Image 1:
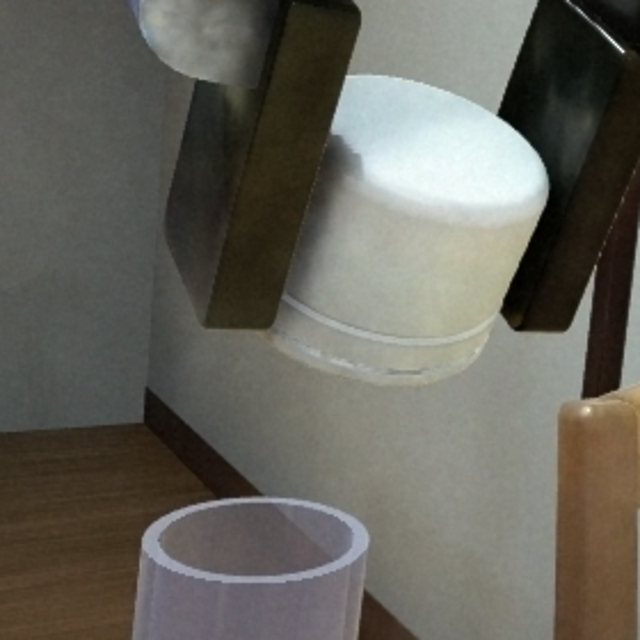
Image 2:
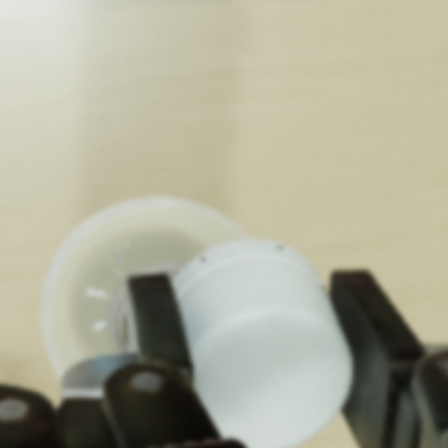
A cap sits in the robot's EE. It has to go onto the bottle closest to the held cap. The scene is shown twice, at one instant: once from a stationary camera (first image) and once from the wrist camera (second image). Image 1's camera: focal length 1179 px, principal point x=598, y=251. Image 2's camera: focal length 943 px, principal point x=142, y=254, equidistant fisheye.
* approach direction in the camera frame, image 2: [-0.03, 0.02, 1.00]
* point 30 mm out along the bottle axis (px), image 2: x=183, y=337
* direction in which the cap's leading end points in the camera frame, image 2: [-0.07, -0.43, 0.90]
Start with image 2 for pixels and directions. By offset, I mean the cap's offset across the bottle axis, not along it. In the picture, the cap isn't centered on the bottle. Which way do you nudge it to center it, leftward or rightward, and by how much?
Leftward, 11.4 mm
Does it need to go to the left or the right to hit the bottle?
left
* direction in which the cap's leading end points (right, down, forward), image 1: [-0.37, 0.80, 0.47]
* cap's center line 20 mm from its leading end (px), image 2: x=262, y=371
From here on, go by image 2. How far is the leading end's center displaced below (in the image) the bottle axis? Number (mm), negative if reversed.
-4.1
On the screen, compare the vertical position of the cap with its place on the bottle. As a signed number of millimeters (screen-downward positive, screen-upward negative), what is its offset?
-4.1 mm
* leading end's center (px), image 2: x=243, y=314
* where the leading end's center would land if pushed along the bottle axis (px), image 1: x=343, y=512
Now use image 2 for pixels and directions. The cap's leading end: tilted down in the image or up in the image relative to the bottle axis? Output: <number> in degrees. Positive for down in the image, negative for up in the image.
-26
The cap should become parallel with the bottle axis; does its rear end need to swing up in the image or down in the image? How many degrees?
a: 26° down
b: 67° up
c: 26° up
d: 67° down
c
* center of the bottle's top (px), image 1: x=259, y=535
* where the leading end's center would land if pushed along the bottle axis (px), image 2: x=226, y=309
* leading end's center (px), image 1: x=361, y=301
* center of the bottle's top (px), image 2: x=173, y=328
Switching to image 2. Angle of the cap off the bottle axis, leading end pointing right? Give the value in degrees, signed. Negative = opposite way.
-3
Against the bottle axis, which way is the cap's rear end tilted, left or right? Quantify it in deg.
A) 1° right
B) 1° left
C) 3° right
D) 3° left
C
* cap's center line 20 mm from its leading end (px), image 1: x=411, y=160
